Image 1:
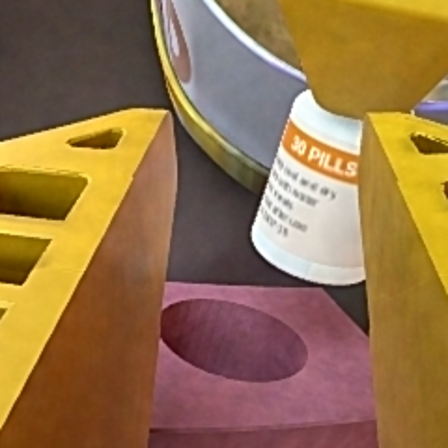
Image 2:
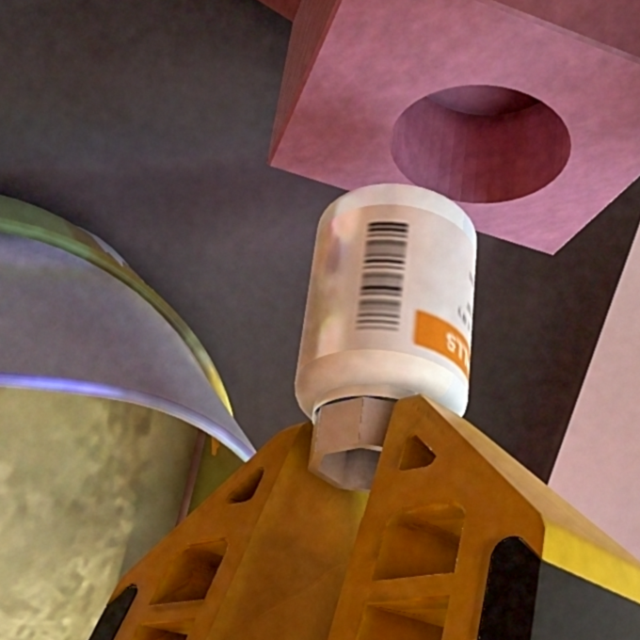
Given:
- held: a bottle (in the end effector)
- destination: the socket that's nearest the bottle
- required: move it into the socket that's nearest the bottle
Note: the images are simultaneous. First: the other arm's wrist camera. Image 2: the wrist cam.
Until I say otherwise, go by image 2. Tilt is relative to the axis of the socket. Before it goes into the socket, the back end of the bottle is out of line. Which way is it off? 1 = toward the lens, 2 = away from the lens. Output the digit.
1

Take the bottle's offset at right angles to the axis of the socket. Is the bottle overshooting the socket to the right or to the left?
left

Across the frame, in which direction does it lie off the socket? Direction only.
left

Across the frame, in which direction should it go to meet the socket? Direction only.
right

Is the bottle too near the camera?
Yes

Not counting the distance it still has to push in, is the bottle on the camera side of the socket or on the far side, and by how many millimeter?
On the camera side, 3.2 mm.

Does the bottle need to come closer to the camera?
No.
